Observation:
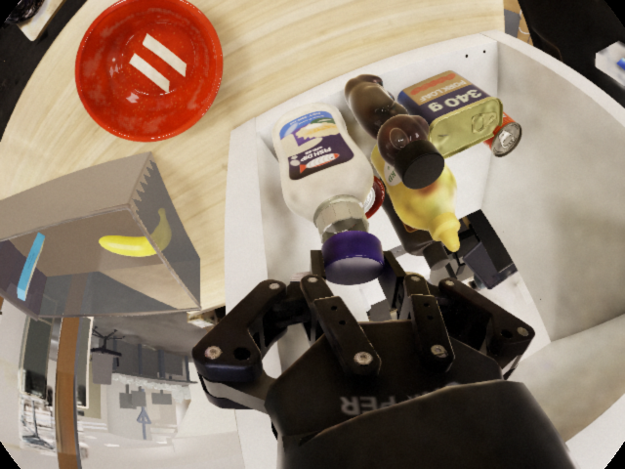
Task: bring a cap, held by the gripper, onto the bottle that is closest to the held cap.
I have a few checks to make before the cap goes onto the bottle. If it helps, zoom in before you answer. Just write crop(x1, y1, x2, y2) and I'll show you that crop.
crop(280, 170, 390, 280)
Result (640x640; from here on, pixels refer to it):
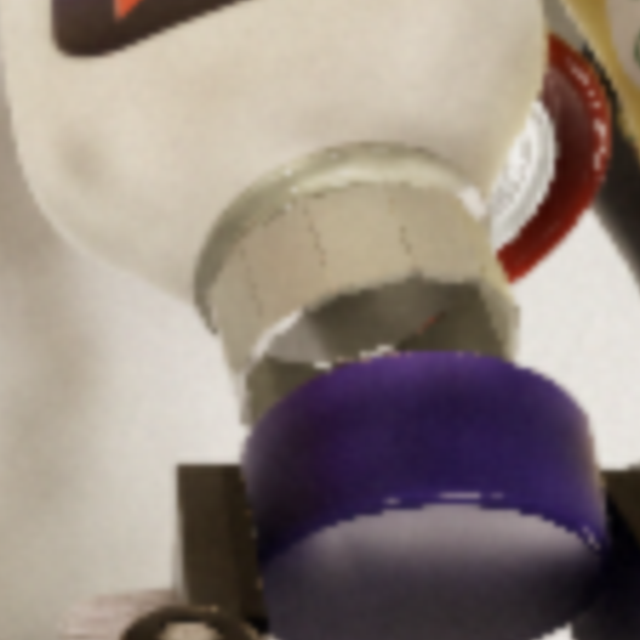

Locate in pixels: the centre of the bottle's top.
(380, 369)

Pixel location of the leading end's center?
(413, 455)

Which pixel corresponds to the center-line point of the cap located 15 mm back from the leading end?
(425, 573)

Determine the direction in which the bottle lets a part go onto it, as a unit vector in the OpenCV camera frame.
[-0.20, -0.79, 0.58]

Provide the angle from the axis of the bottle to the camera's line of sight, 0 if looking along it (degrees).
56°

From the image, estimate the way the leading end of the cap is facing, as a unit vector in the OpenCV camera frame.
[0.00, -0.82, 0.57]

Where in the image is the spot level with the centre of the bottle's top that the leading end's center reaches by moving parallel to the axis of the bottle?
(376, 348)

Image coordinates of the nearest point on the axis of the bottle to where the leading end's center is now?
(416, 475)

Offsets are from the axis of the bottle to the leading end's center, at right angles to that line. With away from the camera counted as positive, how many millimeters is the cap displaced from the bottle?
-4.5 mm

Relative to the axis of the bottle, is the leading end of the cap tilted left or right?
right

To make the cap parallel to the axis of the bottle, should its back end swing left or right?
right

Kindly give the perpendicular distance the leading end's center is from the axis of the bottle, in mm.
4.5 mm
